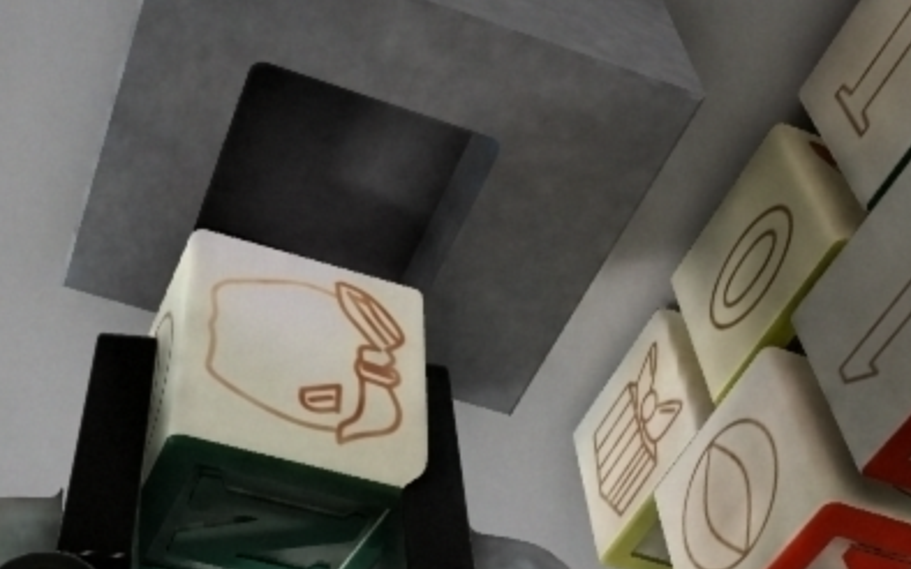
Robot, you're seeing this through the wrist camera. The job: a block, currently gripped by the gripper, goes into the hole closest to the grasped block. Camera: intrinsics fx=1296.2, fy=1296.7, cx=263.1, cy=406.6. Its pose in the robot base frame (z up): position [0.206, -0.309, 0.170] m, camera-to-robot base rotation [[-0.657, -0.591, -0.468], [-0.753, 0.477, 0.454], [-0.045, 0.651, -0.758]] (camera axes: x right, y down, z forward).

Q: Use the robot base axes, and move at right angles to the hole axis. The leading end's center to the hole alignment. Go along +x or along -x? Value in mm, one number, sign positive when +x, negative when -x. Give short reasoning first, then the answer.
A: Move right ≈ 7.2 mm, along [-0.67, -0.75, 0.00]
Move farther from the camera ≈ -13.4 mm, along [-0.75, 0.67, 0.00]
x: 7.2 × -0.67 + -13.4 × -0.75 = 5.2 mm
So: 5.2

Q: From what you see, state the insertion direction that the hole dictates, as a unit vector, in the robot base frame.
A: [0.00, 0.00, -1.00]

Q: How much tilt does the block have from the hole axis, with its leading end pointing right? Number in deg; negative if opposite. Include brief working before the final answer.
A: Leading end at (271, 331)
30 mm back along its center line: (259, 534)
If it were straight, that would be at (260, 498)
The difference has a component of 0.8 px left
At about 9.0 px/mm, that's 0.8 / 9.0 = 0.1 mm
Its back end leans asin(0.1 / 30) = 0° that way
So: 0

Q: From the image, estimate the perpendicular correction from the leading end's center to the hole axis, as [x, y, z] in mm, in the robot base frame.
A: [5.2, -14.3, 0.0]

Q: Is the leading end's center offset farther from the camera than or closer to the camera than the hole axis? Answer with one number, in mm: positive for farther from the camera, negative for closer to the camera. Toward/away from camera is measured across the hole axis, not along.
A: 13.4

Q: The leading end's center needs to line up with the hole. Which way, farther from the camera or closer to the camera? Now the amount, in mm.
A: 13.4 mm closer

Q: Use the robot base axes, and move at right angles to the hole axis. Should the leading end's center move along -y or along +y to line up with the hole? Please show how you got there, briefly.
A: Move right ≈ 7.2 mm, along [-0.67, -0.75, 0.00]
Move farther from the camera ≈ -13.4 mm, along [-0.75, 0.67, 0.00]
y: 7.2 × -0.75 + -13.4 × 0.67 = -14.4 mm
So: -y

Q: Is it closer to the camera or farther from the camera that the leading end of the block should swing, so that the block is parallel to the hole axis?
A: Farther

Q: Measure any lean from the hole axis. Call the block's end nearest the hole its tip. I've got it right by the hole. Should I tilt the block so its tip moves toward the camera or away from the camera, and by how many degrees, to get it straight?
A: Tip away from the camera, 12°

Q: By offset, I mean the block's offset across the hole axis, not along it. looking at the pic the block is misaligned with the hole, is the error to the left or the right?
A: to the left

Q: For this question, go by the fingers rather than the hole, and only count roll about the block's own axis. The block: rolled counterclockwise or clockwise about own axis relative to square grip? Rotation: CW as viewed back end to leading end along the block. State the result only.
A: Clockwise

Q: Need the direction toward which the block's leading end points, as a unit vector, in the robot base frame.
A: [0.16, -0.14, -0.98]

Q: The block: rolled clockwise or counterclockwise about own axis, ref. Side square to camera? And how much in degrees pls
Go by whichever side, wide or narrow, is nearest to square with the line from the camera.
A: 17 degrees clockwise

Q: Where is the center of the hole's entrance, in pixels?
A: (333, 211)

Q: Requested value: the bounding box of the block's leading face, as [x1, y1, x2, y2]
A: [130, 222, 427, 423]

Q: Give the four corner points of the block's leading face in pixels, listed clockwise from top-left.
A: (194, 222), (427, 287), (336, 423), (130, 372)

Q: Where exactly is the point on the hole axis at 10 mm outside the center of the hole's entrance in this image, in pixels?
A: (333, 256)

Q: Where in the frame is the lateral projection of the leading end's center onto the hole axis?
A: (333, 244)

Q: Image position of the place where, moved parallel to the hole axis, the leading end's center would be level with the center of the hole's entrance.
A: (273, 297)
